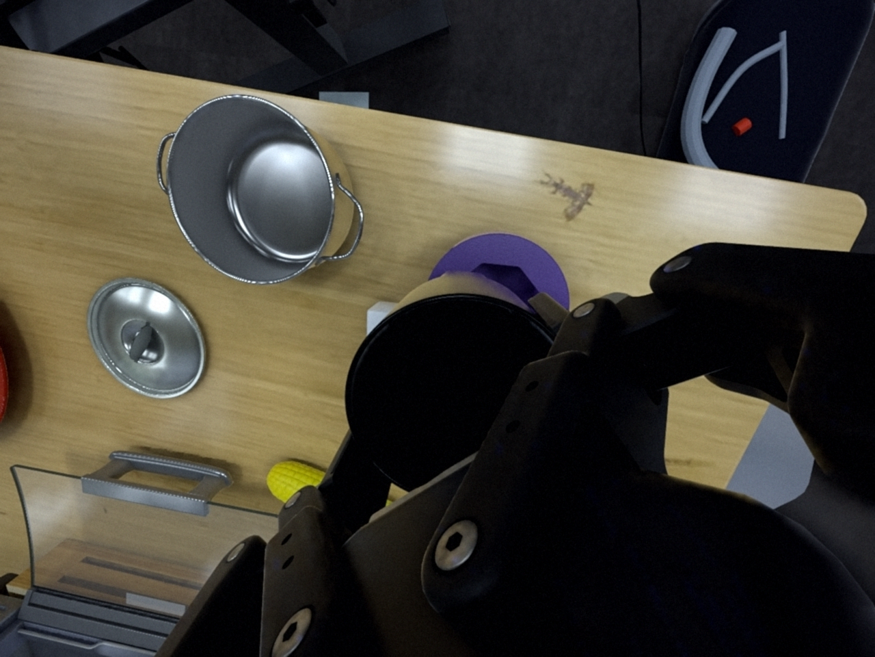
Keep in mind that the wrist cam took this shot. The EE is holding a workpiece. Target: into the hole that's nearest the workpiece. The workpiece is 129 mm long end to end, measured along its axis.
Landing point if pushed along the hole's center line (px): (462, 302)
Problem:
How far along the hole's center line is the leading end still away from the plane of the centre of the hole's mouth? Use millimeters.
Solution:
Hard to tell when looking along the axis: roughly 0 to 27 mm. A look from the side would help.
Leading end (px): (460, 309)
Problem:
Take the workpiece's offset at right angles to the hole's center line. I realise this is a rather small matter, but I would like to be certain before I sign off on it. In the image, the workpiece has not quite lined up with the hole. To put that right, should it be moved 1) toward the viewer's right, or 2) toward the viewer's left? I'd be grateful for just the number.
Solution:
1
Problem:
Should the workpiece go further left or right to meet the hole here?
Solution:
right
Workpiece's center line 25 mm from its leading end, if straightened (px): (457, 320)
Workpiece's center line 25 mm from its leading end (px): (460, 320)
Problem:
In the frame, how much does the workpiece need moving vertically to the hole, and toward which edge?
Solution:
2.9 mm, toward the bottom edge
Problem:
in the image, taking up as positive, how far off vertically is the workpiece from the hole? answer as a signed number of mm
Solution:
+2.9 mm
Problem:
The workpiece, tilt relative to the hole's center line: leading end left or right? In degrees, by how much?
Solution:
3.8 degrees left
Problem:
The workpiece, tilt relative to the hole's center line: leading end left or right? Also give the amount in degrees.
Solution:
3.8 degrees left
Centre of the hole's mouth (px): (494, 307)
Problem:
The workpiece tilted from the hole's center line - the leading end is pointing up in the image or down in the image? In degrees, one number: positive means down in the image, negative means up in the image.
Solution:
-0.2
